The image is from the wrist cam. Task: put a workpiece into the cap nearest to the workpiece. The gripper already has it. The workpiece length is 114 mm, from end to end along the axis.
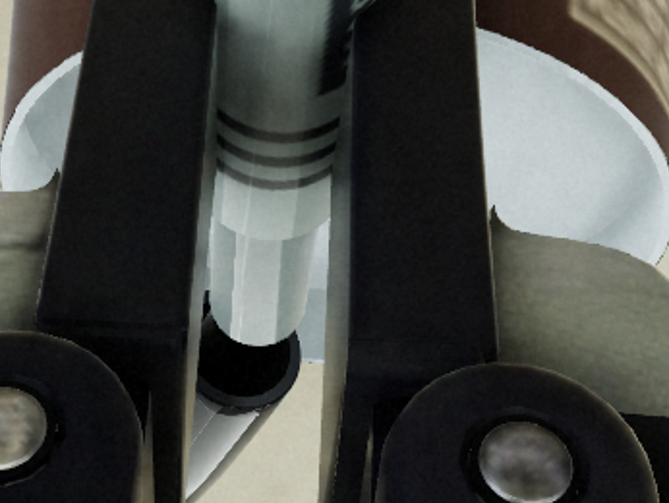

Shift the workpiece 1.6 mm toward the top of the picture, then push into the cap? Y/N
No. That move goes the wrong way. Tilt the workpiece's back end 15° right and 4° toward the top of the picture, pivoting on its leading end. Move the workpiece 1.6 mm toward the bottom of the picture. Then guide it straight in.
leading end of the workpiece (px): [257, 299]
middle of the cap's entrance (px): [239, 345]
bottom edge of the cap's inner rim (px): [238, 397]
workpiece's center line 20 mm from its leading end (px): [267, 204]
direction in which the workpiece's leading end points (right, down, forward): [-0.05, 0.56, 0.83]
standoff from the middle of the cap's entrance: 6.5 mm
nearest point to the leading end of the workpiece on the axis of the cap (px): [259, 315]
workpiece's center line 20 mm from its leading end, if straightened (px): [329, 194]
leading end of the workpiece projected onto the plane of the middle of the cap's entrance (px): [238, 329]
